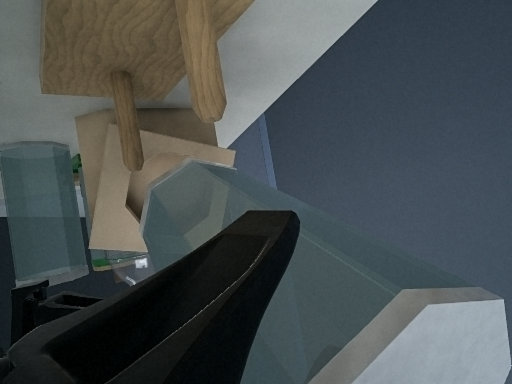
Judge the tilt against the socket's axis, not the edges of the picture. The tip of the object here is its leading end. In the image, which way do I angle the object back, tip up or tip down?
Tip down

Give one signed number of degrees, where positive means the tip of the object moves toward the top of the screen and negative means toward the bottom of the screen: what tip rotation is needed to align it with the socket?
-8

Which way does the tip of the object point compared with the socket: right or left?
Left

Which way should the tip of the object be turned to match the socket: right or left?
Right

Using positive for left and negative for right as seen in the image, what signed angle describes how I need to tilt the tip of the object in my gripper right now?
-2°

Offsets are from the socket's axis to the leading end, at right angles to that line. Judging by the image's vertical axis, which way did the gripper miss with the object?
Down

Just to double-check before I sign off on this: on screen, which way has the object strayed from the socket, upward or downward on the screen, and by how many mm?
Downward, 3.2 mm

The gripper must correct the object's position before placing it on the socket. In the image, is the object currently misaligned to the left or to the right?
To the right

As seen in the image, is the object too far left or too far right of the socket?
Too far right

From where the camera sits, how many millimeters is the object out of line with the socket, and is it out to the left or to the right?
4.8 mm, to the right
